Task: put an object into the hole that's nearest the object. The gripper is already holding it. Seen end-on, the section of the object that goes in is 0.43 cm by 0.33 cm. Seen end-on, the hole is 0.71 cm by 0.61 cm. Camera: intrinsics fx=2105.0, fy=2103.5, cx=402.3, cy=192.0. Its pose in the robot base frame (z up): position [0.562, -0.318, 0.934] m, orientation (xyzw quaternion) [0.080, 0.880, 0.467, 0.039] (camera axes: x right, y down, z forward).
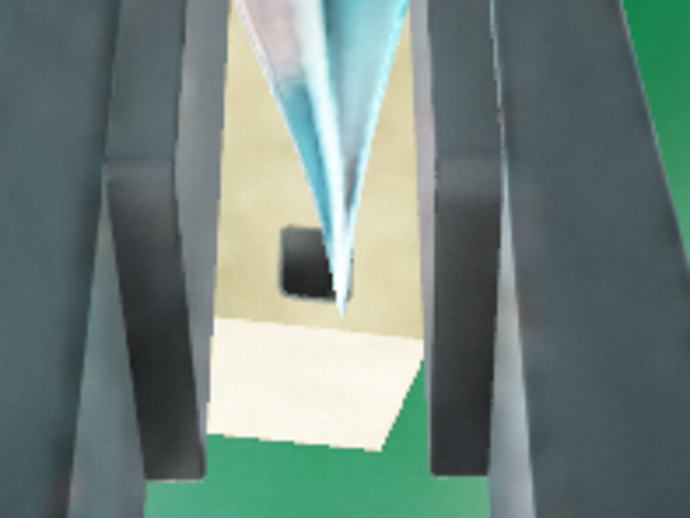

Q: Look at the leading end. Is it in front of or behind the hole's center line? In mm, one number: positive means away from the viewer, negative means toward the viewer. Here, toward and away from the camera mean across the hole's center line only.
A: -7.7
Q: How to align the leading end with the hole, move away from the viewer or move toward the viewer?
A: Away
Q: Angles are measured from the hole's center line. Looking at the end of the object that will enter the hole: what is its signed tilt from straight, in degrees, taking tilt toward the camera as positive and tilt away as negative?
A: -4°
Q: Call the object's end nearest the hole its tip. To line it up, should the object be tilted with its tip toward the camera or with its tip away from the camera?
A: Tilt it 4° with its tip toward the camera.
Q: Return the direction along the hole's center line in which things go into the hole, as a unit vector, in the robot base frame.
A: [0.38, 0.92, 0.00]
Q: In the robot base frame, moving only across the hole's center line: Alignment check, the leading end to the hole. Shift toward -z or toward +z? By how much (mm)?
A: -z, 8.3 mm
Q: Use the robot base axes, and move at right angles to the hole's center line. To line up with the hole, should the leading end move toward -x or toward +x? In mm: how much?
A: +x, 0.7 mm
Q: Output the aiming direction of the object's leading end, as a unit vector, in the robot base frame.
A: [0.17, 0.98, -0.01]
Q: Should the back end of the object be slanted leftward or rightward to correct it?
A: It should be slanted rightward.
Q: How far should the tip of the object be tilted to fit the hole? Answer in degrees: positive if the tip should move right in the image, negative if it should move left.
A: -12°
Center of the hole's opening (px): (315, 264)
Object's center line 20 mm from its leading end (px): (332, 167)
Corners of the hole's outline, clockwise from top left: (283, 227), (349, 235), (348, 301), (281, 294)
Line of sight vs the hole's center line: 33°
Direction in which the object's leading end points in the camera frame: [0.00, 0.55, 0.83]
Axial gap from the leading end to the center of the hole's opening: 7.8 mm
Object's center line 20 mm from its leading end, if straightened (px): (389, 168)
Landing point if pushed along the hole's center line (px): (322, 345)
